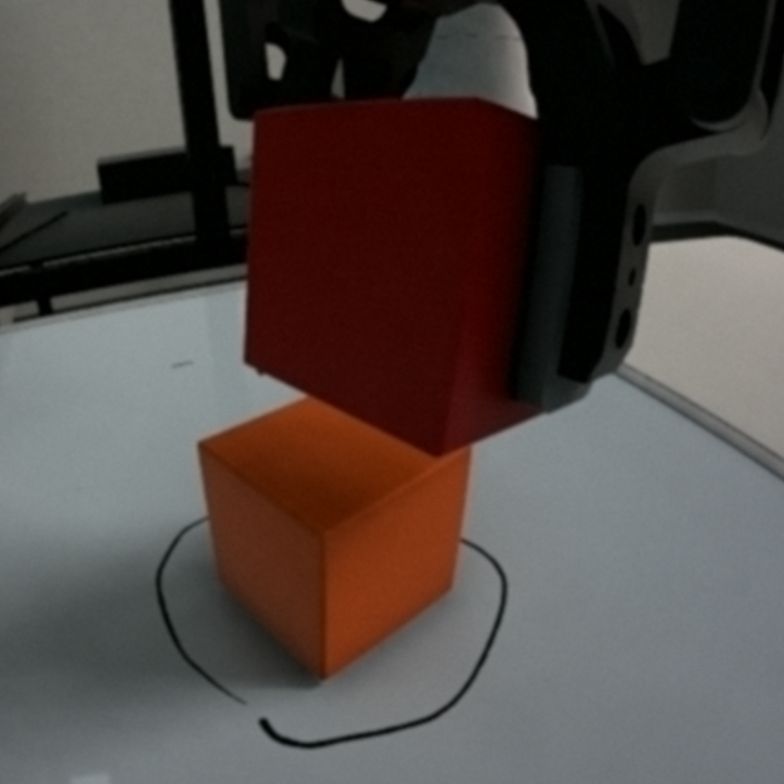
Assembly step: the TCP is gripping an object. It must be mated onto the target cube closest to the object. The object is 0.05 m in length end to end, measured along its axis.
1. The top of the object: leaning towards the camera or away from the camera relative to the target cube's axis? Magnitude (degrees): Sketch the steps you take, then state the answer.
If it were straight, the object would be seen about 64° from end-on
It's seen about 72° from end-on
Its top leans 72 - 64 = 8° away from the camera, so its lower end points towards the camera
=> away, 8°
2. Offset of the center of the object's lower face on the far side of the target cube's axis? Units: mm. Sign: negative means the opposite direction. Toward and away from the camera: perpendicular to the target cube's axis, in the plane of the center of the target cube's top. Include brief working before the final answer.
Lower end at (416, 382), target cube at (332, 442)
Gap along the axis ≈ 25.1 mm
Pushed straight on, it lands at (411, 486)
Its miss has a component of 44.4 px towards the camera
Scale that way ≈ 2.42 px/mm
Offset = 44.4 / 2.42 = 18.3 mm
=> -18.3
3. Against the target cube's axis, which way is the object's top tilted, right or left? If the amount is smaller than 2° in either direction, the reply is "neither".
right
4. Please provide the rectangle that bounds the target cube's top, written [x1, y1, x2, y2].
[194, 379, 475, 536]
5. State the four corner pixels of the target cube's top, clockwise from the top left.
(194, 440), (339, 379), (475, 442), (322, 536)
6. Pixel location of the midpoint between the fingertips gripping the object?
(428, 331)
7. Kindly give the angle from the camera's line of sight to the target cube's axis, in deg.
58°
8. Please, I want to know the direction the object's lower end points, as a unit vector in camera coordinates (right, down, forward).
[-0.04, 0.95, 0.32]
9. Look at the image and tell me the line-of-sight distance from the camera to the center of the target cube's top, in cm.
14.7 cm
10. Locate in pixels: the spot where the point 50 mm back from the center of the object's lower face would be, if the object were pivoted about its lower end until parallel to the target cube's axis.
(413, 119)
